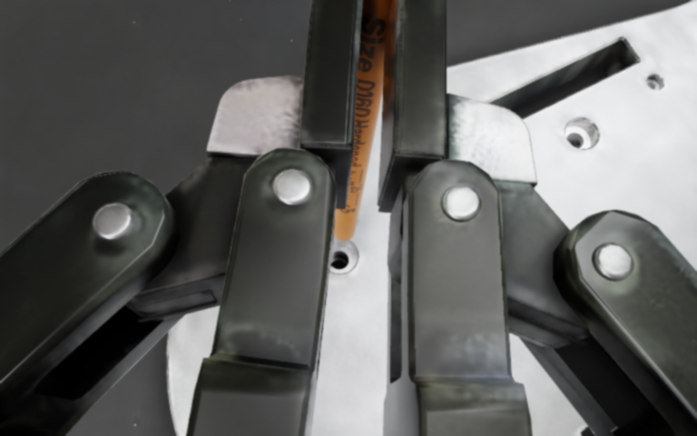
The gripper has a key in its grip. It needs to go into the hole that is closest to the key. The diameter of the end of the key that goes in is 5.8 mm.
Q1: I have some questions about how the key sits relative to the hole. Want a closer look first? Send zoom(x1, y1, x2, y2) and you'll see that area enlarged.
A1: zoom(300, 190, 410, 300)
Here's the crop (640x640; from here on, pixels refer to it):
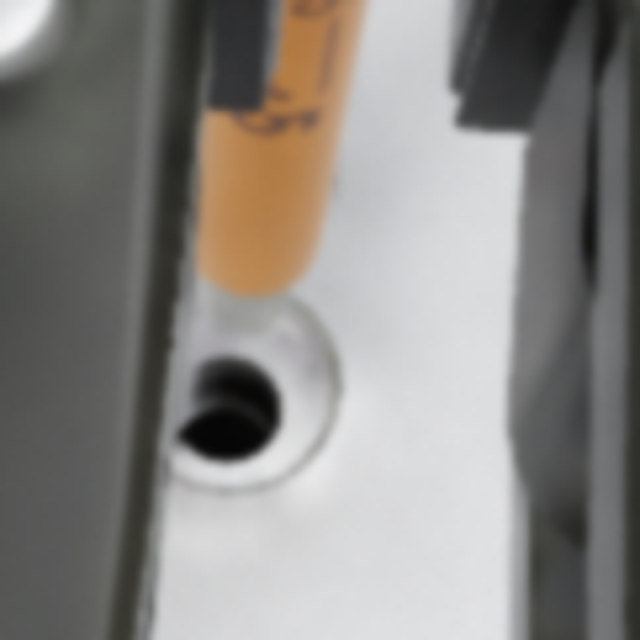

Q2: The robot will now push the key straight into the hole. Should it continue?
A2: No. Tilt the key's top 5 degrees toward the bottom of the picture, pivoting on its bottom. Move the key 4.5 mm toward the bottom of the picture. Then slide it straight in.

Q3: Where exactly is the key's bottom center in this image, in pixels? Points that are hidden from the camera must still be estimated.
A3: (242, 302)

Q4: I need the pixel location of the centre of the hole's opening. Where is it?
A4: (230, 383)

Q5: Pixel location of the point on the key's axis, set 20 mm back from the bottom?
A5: (260, 173)

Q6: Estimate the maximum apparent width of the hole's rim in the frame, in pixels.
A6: 205 px

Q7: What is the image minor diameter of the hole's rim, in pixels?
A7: 199 px

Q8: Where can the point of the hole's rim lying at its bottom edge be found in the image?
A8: (229, 485)

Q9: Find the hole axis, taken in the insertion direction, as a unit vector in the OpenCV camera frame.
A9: [-0.04, 0.29, 0.96]

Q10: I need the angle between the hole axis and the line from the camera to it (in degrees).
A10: 14 degrees

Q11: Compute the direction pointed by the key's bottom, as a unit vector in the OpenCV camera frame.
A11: [-0.06, 0.38, 0.92]

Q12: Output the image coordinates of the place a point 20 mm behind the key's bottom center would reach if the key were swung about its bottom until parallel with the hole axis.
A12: (252, 205)

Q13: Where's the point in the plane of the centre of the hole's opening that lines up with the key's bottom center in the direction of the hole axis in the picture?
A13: (241, 309)
